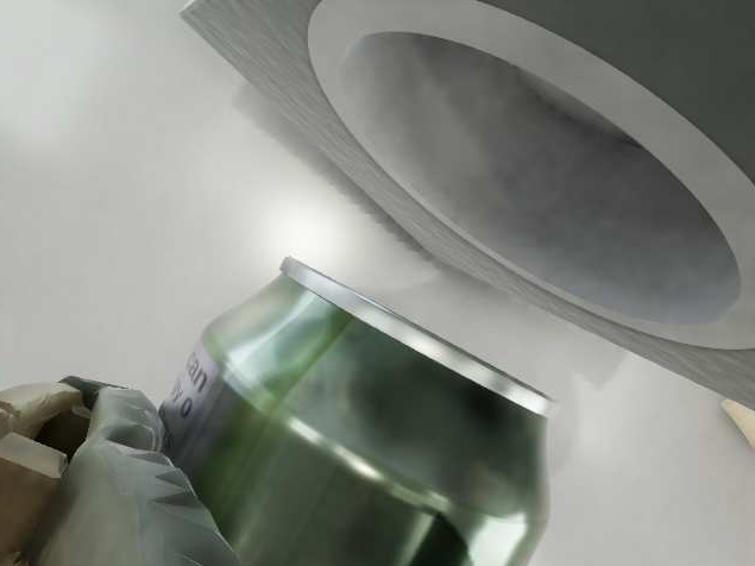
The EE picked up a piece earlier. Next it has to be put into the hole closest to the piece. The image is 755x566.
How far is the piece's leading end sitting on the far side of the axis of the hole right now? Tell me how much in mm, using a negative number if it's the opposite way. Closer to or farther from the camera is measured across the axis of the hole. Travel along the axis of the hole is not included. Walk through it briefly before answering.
Leading end at (418, 325), hole at (506, 201)
Gap along the axis ≈ 25.9 mm
Pushed straight in, it lands at (503, 210)
Its miss has a component of 10.2 px away from the camera
Scale that way ≈ 1.87 px/mm
Offset = 10.2 / 1.87 = 5.5 mm
Answer: 5.5
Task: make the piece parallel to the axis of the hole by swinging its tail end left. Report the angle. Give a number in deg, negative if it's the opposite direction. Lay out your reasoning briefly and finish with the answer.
Leading end at (418, 325)
30 mm back along its center line: (339, 474)
If it were straight, that would be at (319, 461)
The difference has a component of 23.6 px right
At about 5.69 px/mm, that's 23.6 / 5.69 = 4.1 mm
Its tail end leans asin(4.1 / 30) = 8° that way, so its leading end points left
Answer: 8
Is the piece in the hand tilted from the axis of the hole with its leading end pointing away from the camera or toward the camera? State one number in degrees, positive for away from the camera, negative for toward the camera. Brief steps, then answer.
If it were straight, the piece would be seen about 89° from end-on
It's seen about 90° from end-on
Its tail end leans 90 - 89 = 1° away from the camera, so its leading end points toward the camera
Answer: -1
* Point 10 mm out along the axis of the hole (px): (472, 248)
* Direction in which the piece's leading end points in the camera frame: [0.48, -0.88, 0.03]
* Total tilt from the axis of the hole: 8°
